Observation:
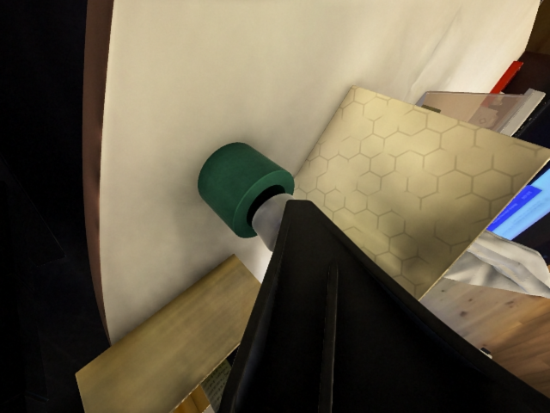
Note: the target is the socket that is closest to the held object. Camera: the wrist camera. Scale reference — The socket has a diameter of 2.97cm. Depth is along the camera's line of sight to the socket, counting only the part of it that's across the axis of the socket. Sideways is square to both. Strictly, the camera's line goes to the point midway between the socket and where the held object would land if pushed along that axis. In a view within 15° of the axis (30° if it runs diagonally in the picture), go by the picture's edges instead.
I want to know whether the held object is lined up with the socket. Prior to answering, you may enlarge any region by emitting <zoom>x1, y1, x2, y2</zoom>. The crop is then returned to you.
<zoom>210, 150, 310, 250</zoom>
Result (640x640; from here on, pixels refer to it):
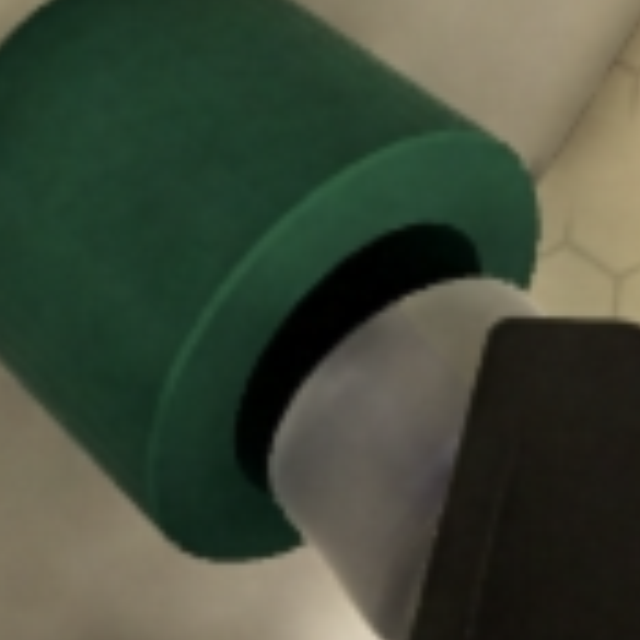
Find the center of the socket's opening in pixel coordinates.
(364, 363)
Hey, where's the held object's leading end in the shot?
(406, 403)
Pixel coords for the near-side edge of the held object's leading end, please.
(335, 340)
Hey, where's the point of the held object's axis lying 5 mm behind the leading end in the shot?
(438, 439)
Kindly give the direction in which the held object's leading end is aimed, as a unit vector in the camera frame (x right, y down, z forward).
[-0.56, -0.63, 0.54]
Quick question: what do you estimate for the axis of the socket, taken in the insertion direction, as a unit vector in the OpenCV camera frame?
[-0.68, -0.56, 0.47]
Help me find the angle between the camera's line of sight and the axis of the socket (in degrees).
60 degrees
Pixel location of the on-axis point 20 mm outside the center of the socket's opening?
(523, 498)
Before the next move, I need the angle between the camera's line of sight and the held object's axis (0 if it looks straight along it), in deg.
58 degrees
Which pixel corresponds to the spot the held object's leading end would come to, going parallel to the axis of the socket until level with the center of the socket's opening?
(371, 373)
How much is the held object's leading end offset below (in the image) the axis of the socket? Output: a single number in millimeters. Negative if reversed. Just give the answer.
0
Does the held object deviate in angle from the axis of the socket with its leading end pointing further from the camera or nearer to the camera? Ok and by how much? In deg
Further, 5 degrees
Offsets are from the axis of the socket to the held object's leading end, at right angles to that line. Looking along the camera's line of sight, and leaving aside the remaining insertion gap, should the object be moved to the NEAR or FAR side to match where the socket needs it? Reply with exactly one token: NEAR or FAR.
NEAR
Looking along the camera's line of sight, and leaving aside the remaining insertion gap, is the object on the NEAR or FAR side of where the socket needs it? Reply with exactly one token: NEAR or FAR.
FAR
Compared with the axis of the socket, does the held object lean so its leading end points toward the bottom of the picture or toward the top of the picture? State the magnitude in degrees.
Up, 8 degrees
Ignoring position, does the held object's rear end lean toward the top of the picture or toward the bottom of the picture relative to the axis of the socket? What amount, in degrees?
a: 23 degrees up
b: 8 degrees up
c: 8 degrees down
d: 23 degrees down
c
